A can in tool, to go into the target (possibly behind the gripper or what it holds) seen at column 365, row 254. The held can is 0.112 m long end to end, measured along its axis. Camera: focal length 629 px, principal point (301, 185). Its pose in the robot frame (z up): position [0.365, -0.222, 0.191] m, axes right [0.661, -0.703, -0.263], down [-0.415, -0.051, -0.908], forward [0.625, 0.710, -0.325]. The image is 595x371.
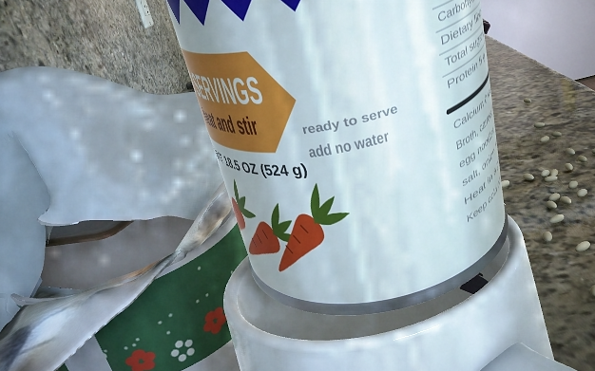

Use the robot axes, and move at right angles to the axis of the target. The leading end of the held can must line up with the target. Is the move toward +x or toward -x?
-x
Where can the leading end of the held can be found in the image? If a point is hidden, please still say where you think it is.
(374, 233)
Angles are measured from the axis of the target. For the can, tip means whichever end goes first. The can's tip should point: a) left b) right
b
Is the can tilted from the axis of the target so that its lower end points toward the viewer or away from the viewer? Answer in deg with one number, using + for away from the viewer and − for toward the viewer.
6
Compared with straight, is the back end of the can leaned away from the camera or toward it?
Toward the camera
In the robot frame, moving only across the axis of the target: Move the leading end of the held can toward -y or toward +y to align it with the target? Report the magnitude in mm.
2.6 mm +y
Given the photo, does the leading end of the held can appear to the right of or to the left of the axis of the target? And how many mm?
3.9 mm right
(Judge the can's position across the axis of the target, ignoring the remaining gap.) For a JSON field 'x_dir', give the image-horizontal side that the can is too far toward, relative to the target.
right
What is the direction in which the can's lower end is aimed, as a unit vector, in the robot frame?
[0.05, 0.09, -0.99]
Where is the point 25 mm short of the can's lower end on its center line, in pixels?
(357, 157)
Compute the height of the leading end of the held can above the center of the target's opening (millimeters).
5.7
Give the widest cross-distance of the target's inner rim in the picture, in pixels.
284
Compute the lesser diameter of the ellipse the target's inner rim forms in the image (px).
129
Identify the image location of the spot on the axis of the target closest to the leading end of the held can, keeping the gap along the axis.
(361, 237)
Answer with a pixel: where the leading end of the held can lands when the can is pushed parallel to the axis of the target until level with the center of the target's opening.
(378, 250)
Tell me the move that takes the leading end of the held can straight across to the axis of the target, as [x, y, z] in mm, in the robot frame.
[-3.0, 2.6, 0.0]
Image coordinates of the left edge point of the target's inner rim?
(232, 287)
